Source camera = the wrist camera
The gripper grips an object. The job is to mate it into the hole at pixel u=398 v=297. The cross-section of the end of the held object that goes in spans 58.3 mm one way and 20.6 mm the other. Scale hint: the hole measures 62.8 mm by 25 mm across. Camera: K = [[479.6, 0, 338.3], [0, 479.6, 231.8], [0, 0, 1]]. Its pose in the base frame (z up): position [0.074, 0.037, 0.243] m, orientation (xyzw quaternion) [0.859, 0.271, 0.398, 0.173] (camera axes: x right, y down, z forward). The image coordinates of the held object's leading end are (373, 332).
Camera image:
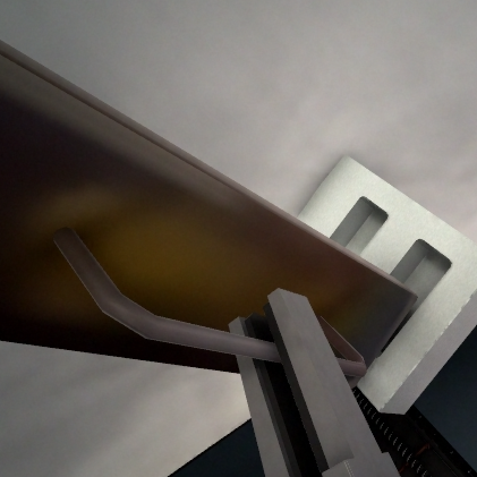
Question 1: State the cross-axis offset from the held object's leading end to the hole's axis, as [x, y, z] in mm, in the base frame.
[0.0, 21.9, -2.7]
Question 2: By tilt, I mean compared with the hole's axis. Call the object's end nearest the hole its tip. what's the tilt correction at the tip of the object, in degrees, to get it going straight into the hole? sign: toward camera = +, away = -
+2°
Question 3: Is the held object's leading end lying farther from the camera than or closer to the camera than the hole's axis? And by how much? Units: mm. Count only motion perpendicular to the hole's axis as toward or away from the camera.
farther, 4.3 mm
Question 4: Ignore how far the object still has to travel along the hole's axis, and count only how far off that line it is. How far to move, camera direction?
4.3 mm toward the camera.
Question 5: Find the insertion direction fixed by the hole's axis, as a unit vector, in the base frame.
[1.00, 0.00, 0.00]
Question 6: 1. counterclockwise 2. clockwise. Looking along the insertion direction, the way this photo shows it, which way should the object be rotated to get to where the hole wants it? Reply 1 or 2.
2
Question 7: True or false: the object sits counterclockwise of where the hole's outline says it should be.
True.
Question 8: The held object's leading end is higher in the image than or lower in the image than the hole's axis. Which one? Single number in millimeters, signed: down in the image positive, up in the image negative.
21.6
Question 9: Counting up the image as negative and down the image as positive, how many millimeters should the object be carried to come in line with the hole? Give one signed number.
-21.6 mm
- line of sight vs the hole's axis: 29°
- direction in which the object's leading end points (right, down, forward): [0.51, 0.33, 0.79]
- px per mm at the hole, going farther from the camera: 1.7
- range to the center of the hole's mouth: 25.3 cm
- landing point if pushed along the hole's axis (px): (375, 333)
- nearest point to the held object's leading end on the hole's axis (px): (396, 295)
